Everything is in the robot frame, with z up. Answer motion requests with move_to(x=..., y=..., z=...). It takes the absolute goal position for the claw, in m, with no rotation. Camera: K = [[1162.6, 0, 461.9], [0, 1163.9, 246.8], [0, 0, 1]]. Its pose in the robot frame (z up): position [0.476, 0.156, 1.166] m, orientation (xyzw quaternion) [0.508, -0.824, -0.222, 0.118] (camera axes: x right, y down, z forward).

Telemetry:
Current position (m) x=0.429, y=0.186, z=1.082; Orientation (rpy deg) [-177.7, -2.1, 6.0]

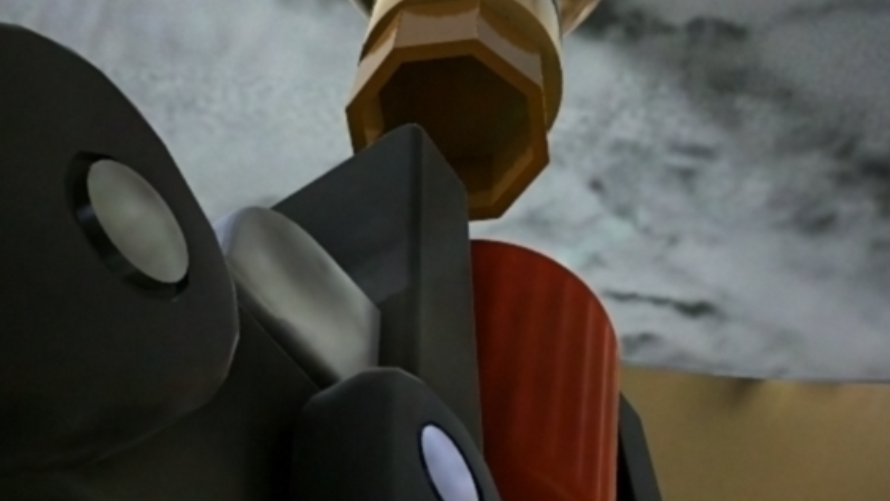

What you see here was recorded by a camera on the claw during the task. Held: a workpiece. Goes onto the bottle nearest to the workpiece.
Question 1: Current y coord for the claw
0.186

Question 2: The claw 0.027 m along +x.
move_to(x=0.456, y=0.186, z=1.082)
